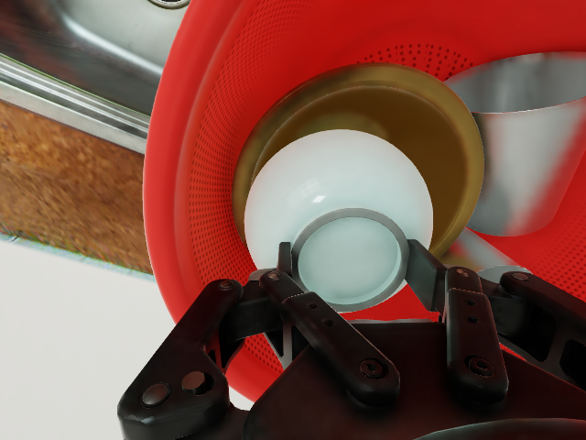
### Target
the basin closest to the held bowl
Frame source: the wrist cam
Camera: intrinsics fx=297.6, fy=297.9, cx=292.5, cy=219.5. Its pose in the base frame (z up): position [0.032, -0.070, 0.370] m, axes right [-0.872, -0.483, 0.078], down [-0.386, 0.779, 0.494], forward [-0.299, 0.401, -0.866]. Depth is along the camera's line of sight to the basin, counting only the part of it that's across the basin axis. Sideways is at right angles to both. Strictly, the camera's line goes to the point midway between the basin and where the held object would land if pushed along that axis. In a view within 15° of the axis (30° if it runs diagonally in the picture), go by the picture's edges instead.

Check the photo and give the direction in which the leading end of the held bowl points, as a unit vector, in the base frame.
[-0.11, 0.06, -0.99]

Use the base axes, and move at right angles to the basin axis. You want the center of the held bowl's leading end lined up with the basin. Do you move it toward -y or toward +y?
-y

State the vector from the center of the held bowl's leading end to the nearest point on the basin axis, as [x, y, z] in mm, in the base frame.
[-21.7, -11.3, 0.0]

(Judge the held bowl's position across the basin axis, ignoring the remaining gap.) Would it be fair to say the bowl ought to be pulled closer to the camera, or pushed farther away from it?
pushed

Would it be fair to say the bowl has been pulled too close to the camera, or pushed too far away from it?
pulled

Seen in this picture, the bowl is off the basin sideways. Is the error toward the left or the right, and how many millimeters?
Toward the left, 21.3 mm

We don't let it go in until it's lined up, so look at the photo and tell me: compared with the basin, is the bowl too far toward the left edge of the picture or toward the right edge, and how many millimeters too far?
Toward the left edge, 21.3 mm

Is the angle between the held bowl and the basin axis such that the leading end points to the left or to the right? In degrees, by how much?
Right, 1°

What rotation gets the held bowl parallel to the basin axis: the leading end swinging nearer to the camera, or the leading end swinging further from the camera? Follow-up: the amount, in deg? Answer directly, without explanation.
Nearer, 7°

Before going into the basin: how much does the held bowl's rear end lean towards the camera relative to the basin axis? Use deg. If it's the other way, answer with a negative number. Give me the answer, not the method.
7

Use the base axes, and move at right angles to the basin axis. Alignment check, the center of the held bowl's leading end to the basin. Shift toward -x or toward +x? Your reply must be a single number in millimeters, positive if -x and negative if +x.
21.7
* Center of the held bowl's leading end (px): (334, 221)
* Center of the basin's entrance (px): (359, 205)
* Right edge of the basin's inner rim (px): (468, 151)
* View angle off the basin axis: 32°
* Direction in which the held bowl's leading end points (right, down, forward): [-0.01, -0.40, 0.92]
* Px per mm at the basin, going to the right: 1.3
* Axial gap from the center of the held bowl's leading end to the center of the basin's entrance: 25.5 mm
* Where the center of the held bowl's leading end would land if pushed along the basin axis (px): (328, 205)
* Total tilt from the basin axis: 7°
